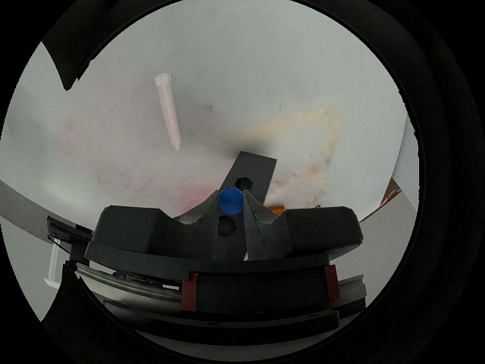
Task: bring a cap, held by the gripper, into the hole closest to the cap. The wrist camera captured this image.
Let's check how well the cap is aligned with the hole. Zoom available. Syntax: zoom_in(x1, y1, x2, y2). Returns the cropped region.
zoom_in(190, 170, 290, 270)
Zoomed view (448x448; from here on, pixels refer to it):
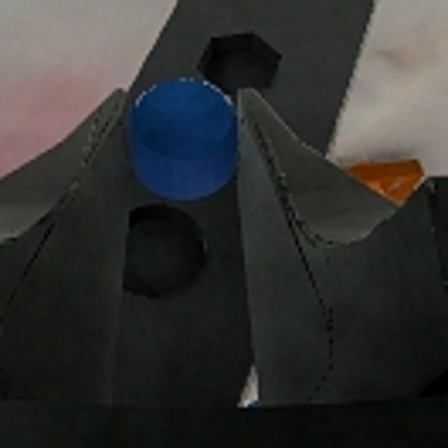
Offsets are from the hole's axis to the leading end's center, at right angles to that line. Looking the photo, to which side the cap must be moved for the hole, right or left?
Left
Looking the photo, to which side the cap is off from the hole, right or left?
Right
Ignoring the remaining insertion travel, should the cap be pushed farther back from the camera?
No.
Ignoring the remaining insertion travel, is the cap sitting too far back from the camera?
Yes.
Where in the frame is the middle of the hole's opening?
(154, 249)
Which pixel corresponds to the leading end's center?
(185, 154)
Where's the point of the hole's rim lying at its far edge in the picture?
(149, 204)
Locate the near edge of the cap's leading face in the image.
(192, 199)
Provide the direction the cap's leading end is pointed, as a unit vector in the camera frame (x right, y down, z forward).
[-0.01, 0.66, 0.75]
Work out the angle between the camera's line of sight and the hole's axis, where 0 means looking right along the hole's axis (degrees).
27 degrees
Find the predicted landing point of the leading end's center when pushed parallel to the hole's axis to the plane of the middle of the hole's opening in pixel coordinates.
(190, 218)
